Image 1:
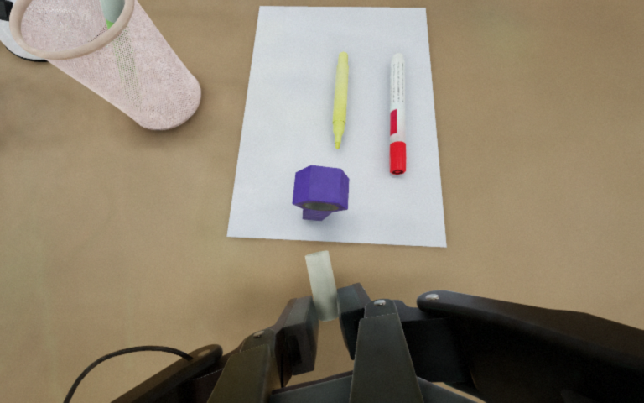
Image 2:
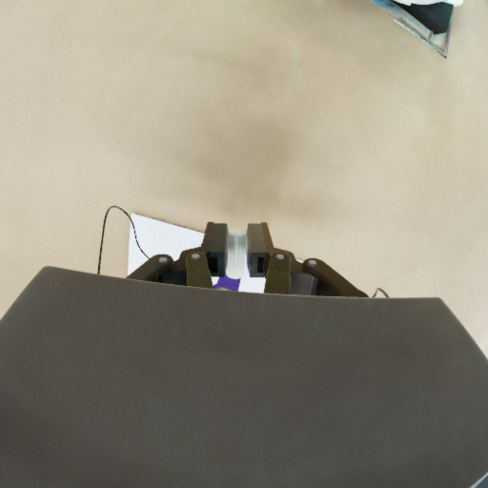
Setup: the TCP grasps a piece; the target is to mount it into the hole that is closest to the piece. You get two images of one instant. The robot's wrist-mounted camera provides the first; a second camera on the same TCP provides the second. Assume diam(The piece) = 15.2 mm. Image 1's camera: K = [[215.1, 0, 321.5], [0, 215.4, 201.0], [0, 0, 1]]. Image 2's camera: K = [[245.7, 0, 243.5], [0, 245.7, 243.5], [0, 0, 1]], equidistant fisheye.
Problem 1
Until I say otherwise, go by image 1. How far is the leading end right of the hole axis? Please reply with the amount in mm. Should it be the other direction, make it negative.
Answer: -0.1
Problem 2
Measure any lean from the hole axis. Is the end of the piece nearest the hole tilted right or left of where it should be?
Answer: left
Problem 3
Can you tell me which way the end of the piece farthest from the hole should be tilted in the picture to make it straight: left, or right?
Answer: Left
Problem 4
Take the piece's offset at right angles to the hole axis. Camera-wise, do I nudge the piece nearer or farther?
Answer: farther
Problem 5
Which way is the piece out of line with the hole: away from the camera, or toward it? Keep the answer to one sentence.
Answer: It is out of line toward the camera.
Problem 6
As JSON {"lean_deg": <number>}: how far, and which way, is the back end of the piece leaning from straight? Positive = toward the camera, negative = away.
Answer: {"lean_deg": -6}
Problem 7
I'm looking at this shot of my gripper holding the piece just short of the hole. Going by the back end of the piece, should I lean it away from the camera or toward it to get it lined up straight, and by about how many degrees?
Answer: Toward the camera, 6°
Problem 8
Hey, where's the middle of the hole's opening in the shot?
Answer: [320, 207]
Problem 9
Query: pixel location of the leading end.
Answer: [316, 253]
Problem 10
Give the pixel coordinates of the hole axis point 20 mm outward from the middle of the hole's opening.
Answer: [318, 236]
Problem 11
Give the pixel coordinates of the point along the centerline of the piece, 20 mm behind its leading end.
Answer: [323, 285]
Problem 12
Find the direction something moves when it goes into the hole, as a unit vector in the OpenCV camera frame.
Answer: [0.07, -0.97, 0.23]
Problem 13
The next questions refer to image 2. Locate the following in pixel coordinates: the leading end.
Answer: [235, 274]
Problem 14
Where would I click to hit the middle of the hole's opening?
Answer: [224, 296]
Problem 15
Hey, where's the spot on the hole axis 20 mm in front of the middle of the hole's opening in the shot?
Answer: [231, 281]
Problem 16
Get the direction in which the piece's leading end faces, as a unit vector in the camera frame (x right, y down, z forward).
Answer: [-0.06, 0.90, 0.43]
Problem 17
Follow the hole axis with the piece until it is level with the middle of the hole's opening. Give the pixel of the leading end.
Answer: [224, 298]
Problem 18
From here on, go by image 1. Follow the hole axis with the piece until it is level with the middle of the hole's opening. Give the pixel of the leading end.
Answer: [320, 206]
